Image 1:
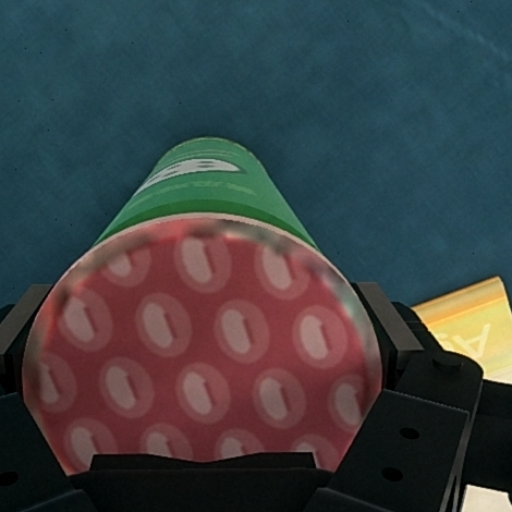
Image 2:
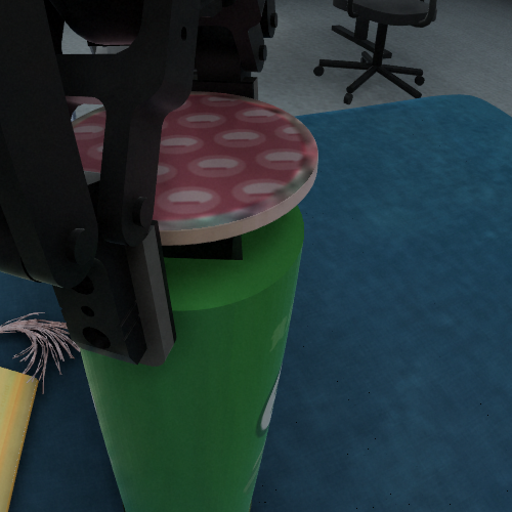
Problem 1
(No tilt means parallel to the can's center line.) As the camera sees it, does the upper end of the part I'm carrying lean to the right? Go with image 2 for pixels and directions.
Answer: No
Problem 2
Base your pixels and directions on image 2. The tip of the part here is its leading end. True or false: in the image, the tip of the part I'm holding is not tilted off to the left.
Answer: True
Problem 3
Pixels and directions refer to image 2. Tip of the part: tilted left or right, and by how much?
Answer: Right by 3°
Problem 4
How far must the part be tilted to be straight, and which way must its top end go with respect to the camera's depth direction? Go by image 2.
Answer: 2 degrees, top end toward the camera
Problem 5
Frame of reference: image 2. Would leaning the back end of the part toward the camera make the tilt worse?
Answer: No
